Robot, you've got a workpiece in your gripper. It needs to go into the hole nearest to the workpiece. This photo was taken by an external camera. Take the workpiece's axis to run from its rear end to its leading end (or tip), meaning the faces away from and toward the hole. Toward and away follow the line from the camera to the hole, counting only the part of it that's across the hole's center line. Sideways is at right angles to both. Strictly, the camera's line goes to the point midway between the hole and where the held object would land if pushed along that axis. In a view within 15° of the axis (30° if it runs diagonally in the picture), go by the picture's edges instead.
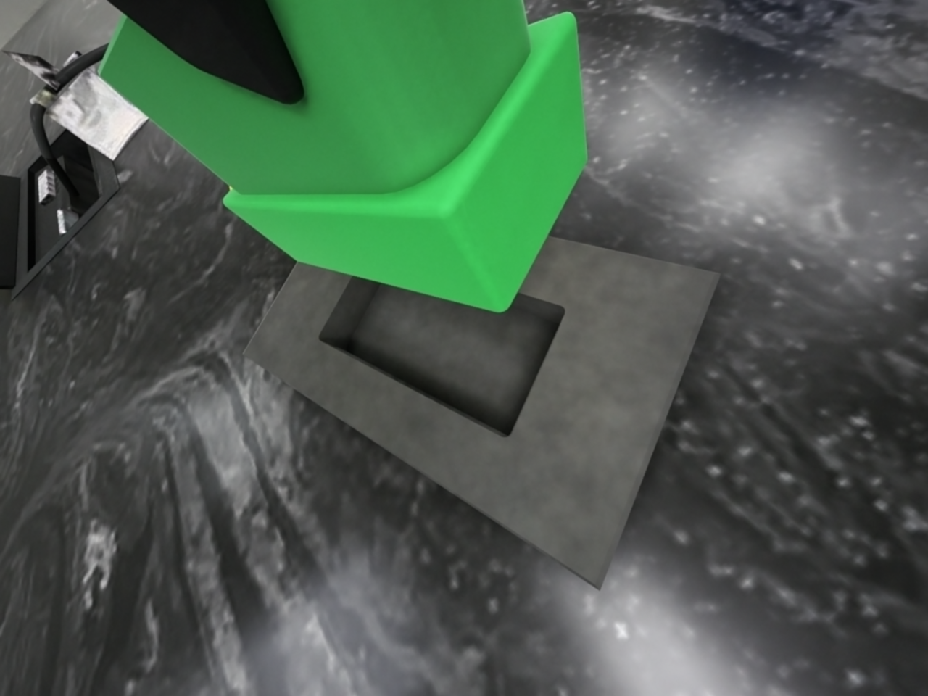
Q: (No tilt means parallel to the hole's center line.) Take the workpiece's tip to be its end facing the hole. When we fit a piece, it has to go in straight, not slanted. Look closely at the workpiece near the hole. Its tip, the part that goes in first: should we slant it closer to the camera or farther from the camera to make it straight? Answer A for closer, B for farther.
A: B
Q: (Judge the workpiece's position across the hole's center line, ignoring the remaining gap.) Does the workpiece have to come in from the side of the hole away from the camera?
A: Yes
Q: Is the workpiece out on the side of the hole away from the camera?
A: Yes
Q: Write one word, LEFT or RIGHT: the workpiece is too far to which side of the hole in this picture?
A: RIGHT
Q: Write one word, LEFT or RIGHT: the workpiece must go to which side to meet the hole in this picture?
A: LEFT
